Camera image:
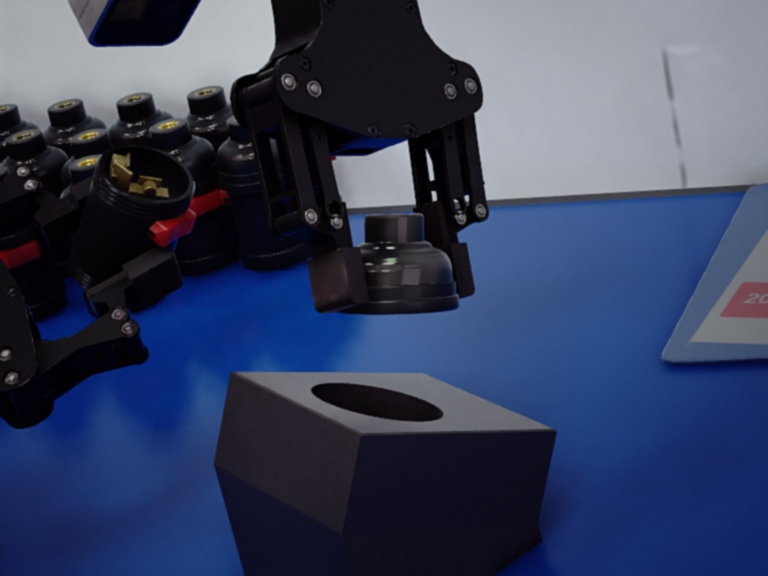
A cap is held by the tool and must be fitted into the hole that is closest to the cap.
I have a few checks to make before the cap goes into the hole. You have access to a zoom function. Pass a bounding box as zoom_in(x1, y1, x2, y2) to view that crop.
zoom_in(250, 170, 570, 490)
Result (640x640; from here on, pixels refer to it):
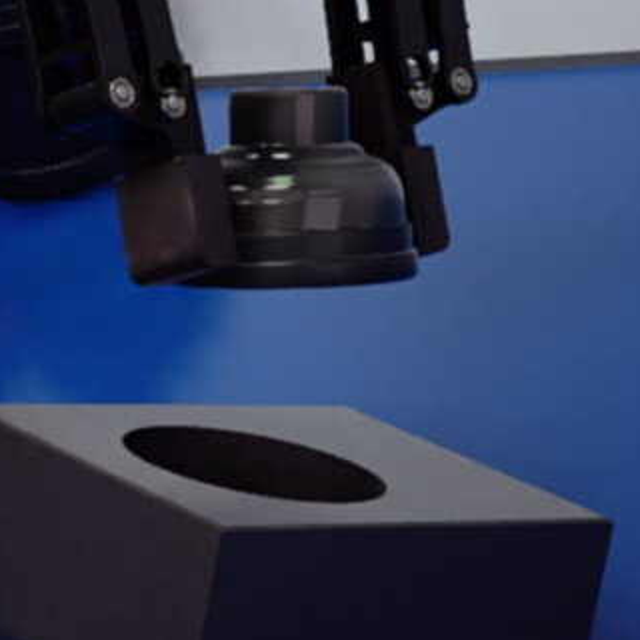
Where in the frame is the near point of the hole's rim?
[248, 493]
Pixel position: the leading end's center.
[292, 279]
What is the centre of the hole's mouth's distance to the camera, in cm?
61.8 cm
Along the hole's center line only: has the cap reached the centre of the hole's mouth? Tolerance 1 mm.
no
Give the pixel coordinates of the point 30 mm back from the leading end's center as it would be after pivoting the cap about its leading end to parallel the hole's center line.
[327, 101]
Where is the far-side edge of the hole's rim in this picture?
[260, 435]
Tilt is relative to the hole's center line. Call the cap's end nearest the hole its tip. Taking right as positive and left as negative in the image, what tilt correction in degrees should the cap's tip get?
-12°
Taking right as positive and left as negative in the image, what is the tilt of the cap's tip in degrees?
12°
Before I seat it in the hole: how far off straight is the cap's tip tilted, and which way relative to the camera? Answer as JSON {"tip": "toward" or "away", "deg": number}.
{"tip": "toward", "deg": 6}
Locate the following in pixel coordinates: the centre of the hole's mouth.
[254, 463]
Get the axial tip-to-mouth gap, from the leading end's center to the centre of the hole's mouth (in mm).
31.2 mm
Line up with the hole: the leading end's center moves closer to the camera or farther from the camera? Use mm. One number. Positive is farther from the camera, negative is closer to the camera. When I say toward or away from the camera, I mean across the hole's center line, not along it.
-0.7
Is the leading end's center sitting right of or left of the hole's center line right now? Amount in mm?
right, 0.3 mm
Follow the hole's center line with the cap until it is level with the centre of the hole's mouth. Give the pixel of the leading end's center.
[256, 463]
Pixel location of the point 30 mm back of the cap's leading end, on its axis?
[287, 96]
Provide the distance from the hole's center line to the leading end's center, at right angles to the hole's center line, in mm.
0.8 mm
